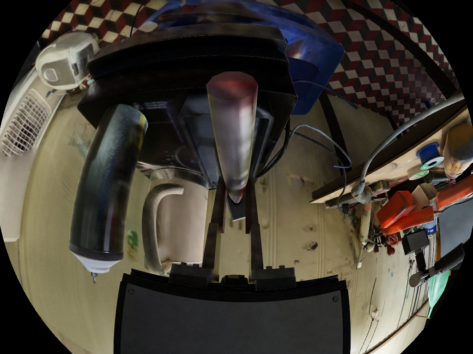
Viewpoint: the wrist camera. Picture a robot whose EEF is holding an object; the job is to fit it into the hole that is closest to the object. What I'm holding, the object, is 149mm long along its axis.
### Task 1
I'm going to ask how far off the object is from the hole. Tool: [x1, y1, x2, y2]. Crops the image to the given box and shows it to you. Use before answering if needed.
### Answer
[200, 140, 300, 240]
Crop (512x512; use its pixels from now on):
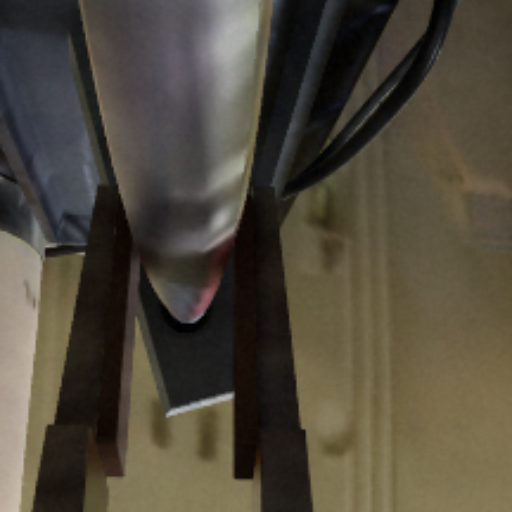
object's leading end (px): x=187, y=306
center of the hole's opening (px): x=186, y=306
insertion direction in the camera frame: [-0.11, 0.35, 0.93]

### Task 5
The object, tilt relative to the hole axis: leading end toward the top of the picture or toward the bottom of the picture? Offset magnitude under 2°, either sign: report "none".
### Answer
down
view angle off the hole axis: 14°

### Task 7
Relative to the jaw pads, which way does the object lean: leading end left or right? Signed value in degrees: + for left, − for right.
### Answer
1
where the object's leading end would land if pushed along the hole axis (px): x=186, y=308

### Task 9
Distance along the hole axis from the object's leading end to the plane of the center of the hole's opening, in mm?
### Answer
Hard to tell when looking along the axis: about 0 to 9 mm. A side view would settle it.

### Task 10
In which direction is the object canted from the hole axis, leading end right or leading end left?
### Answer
right

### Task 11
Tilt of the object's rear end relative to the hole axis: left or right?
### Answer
left
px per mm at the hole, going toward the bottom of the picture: 4.3
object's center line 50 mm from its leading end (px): x=184, y=227
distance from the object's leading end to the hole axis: 0.5 mm
